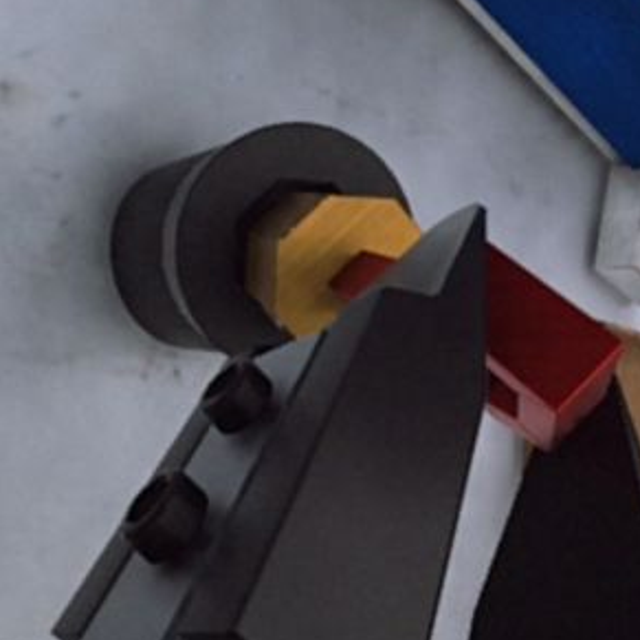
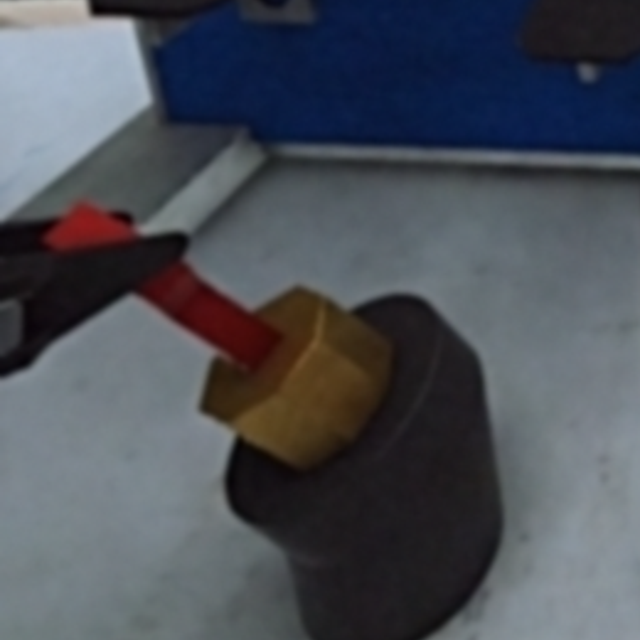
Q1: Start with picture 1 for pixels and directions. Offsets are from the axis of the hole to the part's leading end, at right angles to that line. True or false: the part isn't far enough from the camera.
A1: False
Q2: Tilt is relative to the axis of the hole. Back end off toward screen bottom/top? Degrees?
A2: Toward screen bottom, 4°
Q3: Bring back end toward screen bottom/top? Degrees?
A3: Toward screen top, 4°
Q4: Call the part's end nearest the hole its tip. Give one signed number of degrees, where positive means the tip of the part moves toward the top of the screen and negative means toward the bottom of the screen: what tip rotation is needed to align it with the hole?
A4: -4
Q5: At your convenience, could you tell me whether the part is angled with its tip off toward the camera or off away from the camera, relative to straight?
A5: Away
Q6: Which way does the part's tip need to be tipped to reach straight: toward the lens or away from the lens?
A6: Toward the lens, by 3°.
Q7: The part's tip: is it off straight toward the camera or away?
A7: Away, by 3°.
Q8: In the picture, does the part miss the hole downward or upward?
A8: It misses downward in the picture.
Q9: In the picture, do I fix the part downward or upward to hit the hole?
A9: Fix it upward in the picture.
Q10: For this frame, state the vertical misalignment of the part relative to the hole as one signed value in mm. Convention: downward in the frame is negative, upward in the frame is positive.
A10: -3 mm
